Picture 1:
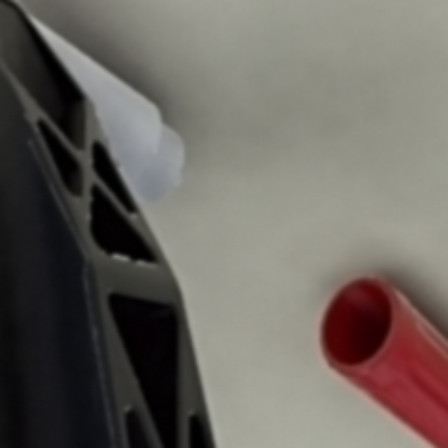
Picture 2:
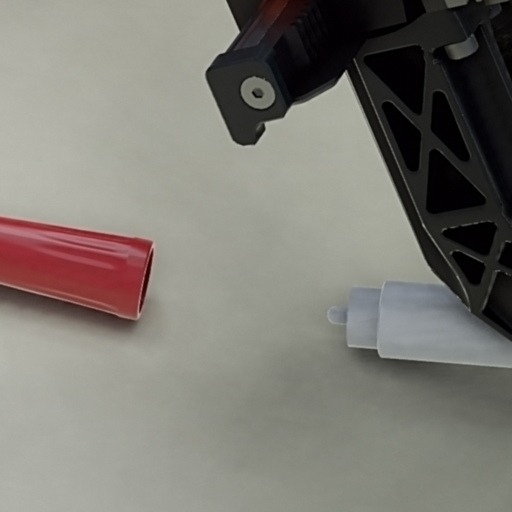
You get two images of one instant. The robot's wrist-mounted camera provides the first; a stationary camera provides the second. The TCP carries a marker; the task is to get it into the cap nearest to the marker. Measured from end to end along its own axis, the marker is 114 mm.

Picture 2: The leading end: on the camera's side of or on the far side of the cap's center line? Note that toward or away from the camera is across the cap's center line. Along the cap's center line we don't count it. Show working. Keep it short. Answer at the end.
Picture 2: leading end at [327, 314], cap at [146, 280]
Picture 1: leading end at [178, 181], cap at [357, 323]
Let g be the gap along the axis, d the offset away from picture 2's camera, and s the offset downward in picture 2
s ≈ -0.9 mm
In picture 2 it looks 34.9 mm out along the axis: 1.0 g + 0.08 d = 34.9
In picture 1 it looks 28.9 mm out along the axis: 0.78 g + 0.6 d + 0.18 s = 28.9
Solving: g = 34.6 mm, d = 3.4 mm
=> far side
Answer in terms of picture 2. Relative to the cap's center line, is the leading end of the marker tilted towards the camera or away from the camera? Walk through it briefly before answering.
If it were straight, the marker would be seen about 88° from end-on
It's seen about 82° from end-on
Its rear end leans 88 - 82 = 6° towards the camera, so its leading end points away from the camera
=> away
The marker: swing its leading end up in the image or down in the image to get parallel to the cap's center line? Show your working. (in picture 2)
Leading end at [327, 314]
20 mm back along its center line: [433, 322]
If it were straight, that would be at [431, 336]
The difference has a component of 13.8 px up in the image
At about 5.32 px/mm, that's 13.8 / 5.32 = 2.6 mm
Its rear end leans asin(2.6 / 20) = 7° that way, so its leading end points down in the image
=> up
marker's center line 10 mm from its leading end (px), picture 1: [131, 148]
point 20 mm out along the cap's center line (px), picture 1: [263, 240]
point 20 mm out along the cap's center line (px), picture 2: [249, 302]
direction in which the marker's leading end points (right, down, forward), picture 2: [-0.97, -0.07, 0.22]
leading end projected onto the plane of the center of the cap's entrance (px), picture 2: [148, 276]
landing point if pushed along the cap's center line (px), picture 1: [340, 323]
